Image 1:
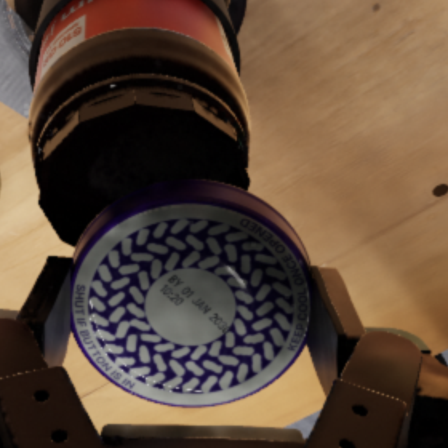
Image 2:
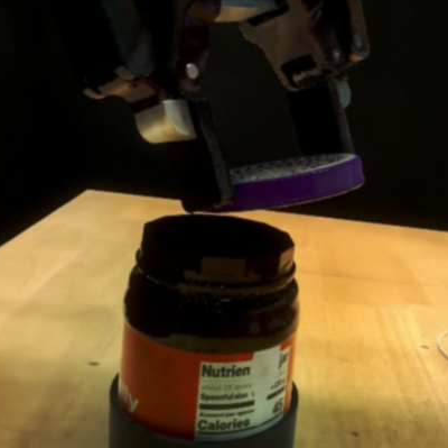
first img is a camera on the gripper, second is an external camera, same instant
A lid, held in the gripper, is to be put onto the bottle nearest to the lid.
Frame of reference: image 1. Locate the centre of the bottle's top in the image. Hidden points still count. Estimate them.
(144, 192)

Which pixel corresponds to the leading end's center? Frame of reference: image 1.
(189, 288)

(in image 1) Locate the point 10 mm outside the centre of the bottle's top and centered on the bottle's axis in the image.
(147, 217)

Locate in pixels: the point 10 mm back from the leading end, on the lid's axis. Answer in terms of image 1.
(190, 311)

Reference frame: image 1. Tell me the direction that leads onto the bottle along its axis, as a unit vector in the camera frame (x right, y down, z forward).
[-0.08, -0.55, 0.83]

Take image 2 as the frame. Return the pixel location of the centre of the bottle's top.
(219, 233)

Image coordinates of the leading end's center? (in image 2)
(278, 193)

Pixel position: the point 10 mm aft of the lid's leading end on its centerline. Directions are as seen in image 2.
(273, 167)

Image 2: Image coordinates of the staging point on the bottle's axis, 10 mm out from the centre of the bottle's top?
(221, 209)

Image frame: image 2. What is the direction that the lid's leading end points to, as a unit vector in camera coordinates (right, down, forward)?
[0.16, 0.98, 0.15]

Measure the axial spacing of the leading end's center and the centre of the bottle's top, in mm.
19 mm

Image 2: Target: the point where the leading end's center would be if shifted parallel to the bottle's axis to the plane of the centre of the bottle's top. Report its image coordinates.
(272, 242)

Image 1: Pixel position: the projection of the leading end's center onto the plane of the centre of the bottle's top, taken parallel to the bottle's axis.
(182, 237)

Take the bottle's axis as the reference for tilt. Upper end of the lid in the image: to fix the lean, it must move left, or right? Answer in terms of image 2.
right

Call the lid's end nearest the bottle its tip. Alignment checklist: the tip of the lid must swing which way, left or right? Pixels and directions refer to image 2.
left

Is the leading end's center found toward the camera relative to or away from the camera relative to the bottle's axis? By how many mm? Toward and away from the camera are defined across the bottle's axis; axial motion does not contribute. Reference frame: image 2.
Toward, 4 mm

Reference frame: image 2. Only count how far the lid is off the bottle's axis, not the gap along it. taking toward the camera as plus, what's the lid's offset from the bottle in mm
+4 mm

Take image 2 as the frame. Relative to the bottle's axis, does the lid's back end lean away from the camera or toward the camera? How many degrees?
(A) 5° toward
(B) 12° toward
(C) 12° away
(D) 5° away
D

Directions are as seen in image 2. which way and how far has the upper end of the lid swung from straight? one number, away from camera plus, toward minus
+5°
